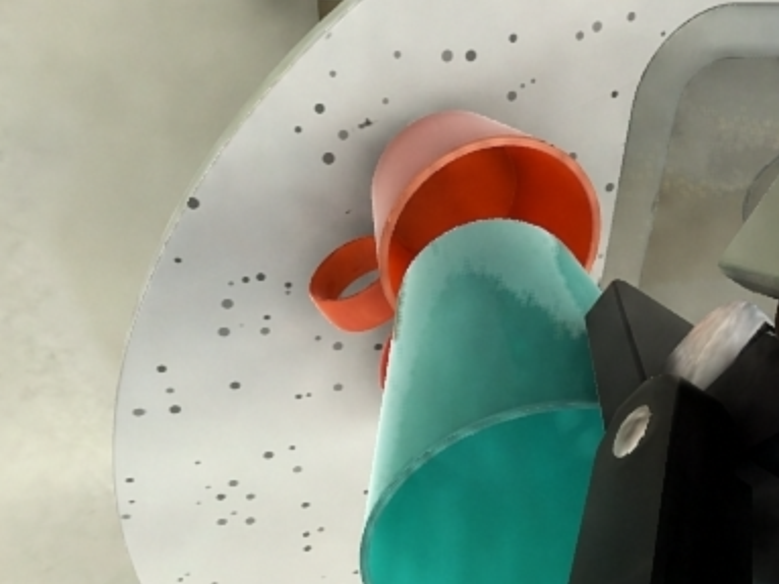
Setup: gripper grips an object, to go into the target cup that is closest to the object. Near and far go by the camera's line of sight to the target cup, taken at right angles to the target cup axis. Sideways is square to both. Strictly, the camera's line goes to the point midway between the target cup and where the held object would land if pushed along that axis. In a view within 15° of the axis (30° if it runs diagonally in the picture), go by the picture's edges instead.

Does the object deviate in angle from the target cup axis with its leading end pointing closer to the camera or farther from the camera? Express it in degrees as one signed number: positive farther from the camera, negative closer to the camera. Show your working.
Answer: Leading end at (491, 305)
50 mm back along its center line: (535, 476)
If it were straight, that would be at (603, 478)
The difference has a component of 32.9 px closer to the camera
At about 4.44 px/mm, that's 32.9 / 4.44 = 7.4 mm
Its rear end leans asin(7.4 / 50) = 9° that way, so its leading end points farther from the camera
Final answer: +9
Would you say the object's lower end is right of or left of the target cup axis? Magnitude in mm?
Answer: 7.0 mm left
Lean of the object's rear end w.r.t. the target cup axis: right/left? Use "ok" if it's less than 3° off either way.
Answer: Left
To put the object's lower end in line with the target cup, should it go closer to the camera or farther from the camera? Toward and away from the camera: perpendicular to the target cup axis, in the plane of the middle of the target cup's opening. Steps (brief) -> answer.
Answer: Leading end at (491, 305), target cup at (494, 252)
Gap along the axis ≈ 39.2 mm
Pushed straight in, it lands at (437, 220)
Its miss has a component of 59.9 px closer to the camera
Scale that way ≈ 3.55 px/mm
Offset = 59.9 / 3.55 = 16.9 mm
Final answer: Farther
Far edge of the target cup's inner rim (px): (541, 322)
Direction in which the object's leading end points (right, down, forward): [-0.11, -0.56, 0.82]
